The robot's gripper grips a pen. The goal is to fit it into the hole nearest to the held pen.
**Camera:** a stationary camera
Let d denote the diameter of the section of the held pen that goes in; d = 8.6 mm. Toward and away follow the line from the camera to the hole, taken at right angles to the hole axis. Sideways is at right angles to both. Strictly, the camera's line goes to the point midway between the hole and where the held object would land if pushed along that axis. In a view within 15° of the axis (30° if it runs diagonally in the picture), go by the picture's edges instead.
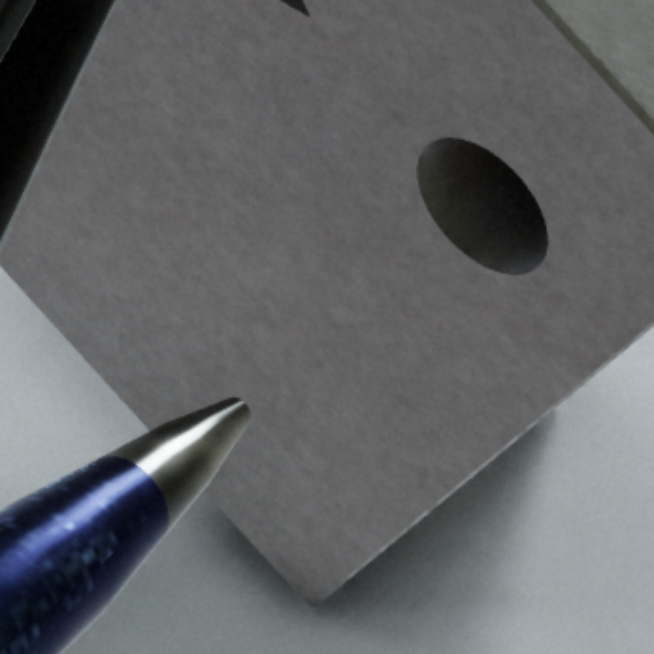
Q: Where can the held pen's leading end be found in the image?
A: (237, 411)
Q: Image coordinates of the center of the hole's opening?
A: (482, 206)
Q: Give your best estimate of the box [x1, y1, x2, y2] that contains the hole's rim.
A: [417, 137, 547, 274]
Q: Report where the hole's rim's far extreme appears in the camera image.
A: (447, 238)
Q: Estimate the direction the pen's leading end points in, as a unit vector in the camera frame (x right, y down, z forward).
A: [0.56, -0.45, 0.70]
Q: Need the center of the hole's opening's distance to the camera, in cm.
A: 54.8 cm
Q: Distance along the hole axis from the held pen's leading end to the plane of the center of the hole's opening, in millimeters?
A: 34 mm
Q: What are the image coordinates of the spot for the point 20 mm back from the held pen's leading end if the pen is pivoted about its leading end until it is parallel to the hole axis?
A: (66, 567)
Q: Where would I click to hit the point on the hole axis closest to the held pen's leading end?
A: (206, 458)
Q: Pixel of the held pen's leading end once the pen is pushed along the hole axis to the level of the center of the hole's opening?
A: (515, 158)
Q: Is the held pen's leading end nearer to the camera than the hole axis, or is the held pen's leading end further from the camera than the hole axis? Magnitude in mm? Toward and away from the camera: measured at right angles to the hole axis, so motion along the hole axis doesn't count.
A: nearer, 8 mm
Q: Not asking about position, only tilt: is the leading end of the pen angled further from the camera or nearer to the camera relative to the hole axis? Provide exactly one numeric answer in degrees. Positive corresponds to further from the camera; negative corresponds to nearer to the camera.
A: 10
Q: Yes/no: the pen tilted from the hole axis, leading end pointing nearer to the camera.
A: no
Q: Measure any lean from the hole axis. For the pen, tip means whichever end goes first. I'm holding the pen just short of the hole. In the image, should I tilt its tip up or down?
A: Up
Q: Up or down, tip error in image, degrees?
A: Down 2°
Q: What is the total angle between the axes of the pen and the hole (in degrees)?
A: 10°
